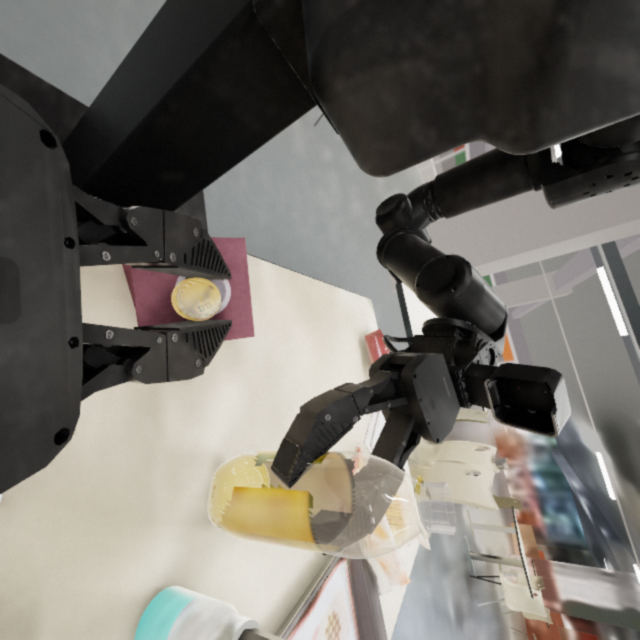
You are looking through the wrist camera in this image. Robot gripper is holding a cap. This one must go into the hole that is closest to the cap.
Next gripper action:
Swing the cap's rear end 9° left, pivoting on its leading end. Move the cap 7.3 mm right and 6.3 mm toward the top of the picture. Then guide it straight in.

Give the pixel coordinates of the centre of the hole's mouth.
(204, 291)

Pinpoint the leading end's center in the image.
(194, 299)

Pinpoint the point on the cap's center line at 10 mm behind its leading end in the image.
(197, 299)

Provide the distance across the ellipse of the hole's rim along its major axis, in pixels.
45 px

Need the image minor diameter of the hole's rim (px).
42 px

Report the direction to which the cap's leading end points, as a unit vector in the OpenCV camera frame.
[-0.57, -0.07, 0.82]

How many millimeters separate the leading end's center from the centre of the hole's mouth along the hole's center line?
Can't tell exactly from nearly end-on: about 0 to 22 mm. A side view would help.

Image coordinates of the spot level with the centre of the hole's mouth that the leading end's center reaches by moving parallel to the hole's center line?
(194, 299)

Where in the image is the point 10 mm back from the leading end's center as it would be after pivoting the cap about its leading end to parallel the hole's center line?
(194, 299)

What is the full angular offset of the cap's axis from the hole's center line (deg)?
9°

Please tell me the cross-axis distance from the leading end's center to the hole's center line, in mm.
9.6 mm
